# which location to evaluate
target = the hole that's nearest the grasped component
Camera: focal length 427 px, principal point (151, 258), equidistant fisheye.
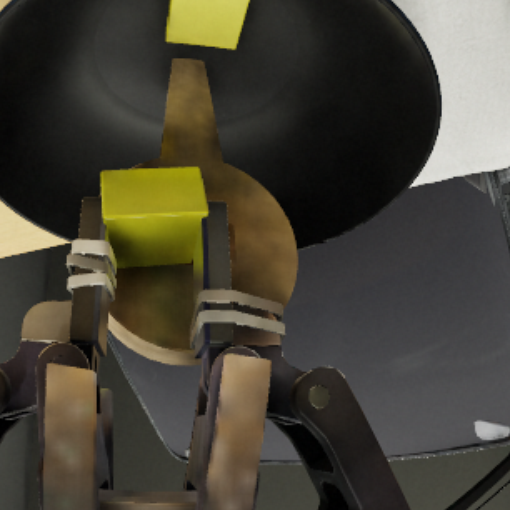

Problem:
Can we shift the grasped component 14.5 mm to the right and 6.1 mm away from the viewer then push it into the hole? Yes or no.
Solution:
No. Swing the grasped component's tail end 2.1 degrees toward the viewer, pivoting on its leading end. Twist it 7.4 degrees clockwise, as seen from its tail end. Then make that move, and slide it straight in.

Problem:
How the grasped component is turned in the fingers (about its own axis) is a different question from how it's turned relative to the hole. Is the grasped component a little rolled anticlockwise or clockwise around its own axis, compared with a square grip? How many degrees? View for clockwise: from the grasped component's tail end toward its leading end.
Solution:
anticlockwise, 7.1 degrees

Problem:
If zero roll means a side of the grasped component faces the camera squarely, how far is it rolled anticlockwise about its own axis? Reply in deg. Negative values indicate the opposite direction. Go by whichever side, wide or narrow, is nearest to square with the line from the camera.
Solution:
12.3

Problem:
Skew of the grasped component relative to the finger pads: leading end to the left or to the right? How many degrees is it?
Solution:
left, 3.4 degrees
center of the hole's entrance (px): (194, 242)
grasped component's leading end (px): (146, 245)
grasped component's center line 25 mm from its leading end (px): (152, 200)
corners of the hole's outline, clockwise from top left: (153, 218), (234, 224), (236, 267), (151, 262)
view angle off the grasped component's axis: 28.1 degrees
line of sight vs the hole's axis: 27.8 degrees
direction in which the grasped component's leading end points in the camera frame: [-0.07, 0.44, 0.90]
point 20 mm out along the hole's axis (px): (206, 211)
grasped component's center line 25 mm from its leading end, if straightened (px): (152, 203)
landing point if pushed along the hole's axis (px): (146, 247)
